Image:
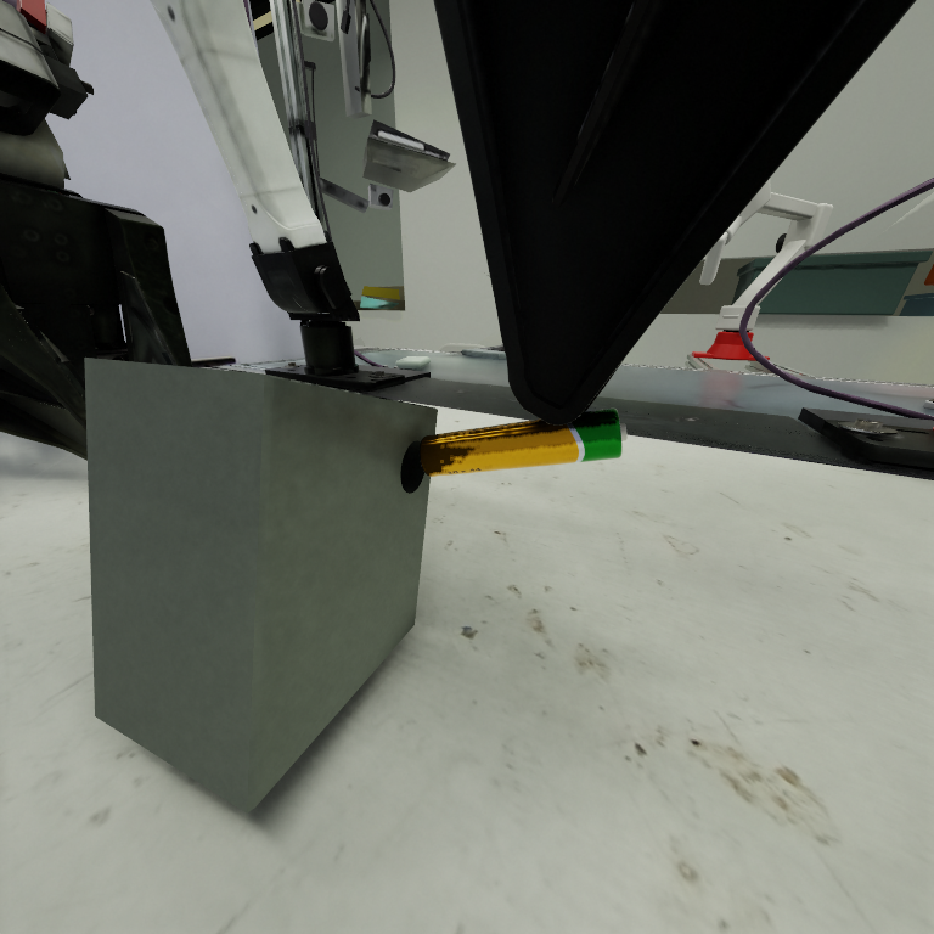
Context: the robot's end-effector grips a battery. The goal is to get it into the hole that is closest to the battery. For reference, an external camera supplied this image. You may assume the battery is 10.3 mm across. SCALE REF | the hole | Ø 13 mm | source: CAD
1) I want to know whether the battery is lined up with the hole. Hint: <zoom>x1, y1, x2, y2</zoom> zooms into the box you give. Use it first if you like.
<zoom>380, 360, 600, 580</zoom>
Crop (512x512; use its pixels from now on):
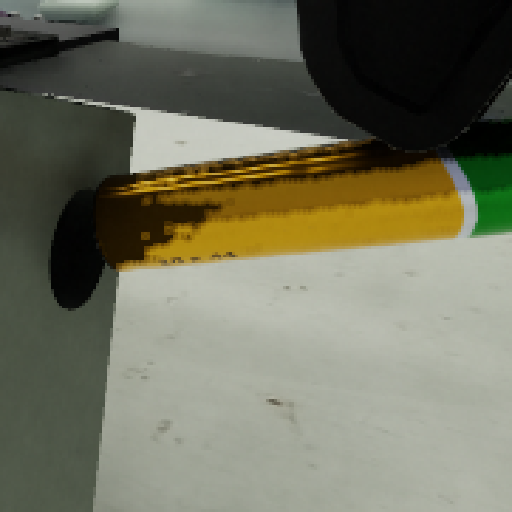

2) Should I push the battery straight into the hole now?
No. Tilt the battery's rear end 14 deg down in the image and 4 deg away from the camera, pivoting on its leading end. Shift the battery 3.1 mm down in the image. Then slide it straight in.
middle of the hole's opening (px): [81, 249]
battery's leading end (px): [113, 224]
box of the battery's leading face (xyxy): [88, 176, 135, 272]
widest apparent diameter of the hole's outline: 123 px
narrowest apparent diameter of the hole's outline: 56 px
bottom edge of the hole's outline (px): [70, 310]
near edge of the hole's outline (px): [51, 245]
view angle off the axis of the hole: 63 deg
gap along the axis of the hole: 2.7 mm
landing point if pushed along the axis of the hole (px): [89, 221]
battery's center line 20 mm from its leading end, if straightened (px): [299, 254]
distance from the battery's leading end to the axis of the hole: 3.2 mm
